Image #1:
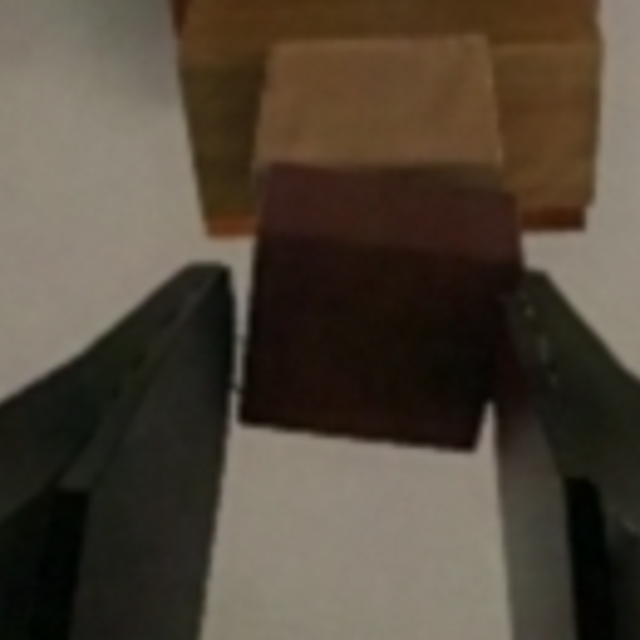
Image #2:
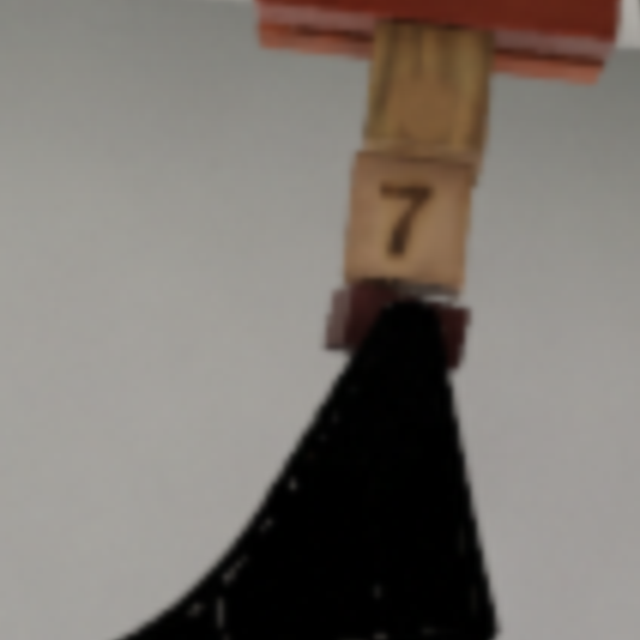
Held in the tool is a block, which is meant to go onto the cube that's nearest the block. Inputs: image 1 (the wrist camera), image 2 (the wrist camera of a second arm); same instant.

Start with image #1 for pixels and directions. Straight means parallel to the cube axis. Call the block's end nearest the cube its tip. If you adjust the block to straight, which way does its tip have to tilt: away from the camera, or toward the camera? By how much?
Toward the camera, 5 degrees
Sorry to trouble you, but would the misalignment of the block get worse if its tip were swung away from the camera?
Yes
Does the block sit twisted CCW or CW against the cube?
It sits twisted 11° CW.
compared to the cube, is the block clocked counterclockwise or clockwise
clockwise
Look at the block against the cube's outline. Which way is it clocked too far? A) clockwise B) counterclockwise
A
